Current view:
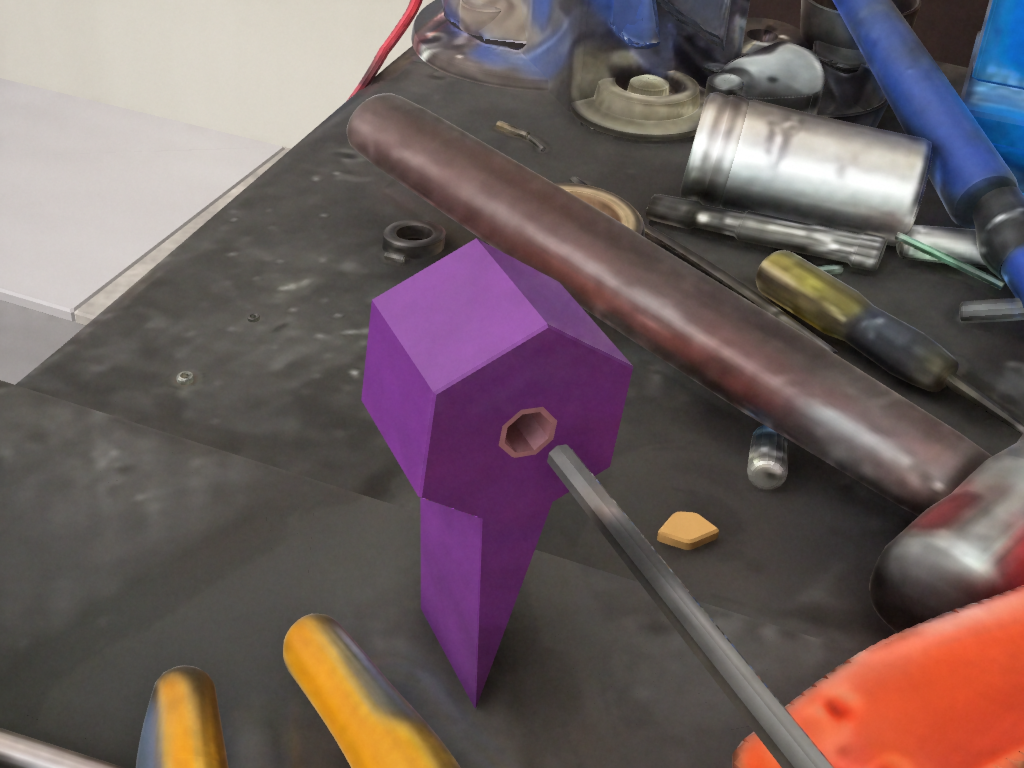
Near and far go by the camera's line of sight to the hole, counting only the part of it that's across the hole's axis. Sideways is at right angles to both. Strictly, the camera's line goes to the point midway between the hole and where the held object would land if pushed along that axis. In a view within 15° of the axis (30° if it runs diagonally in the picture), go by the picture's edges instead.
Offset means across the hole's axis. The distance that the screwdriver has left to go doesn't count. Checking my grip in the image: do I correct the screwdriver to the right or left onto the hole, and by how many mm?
Left, 2.2 mm
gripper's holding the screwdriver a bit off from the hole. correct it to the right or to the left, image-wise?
to the left
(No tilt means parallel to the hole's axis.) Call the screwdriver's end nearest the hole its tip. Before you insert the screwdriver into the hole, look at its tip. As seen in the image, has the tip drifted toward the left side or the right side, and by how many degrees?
The left side, 2 degrees
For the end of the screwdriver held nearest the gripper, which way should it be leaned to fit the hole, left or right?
left
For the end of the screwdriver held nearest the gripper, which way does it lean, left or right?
right
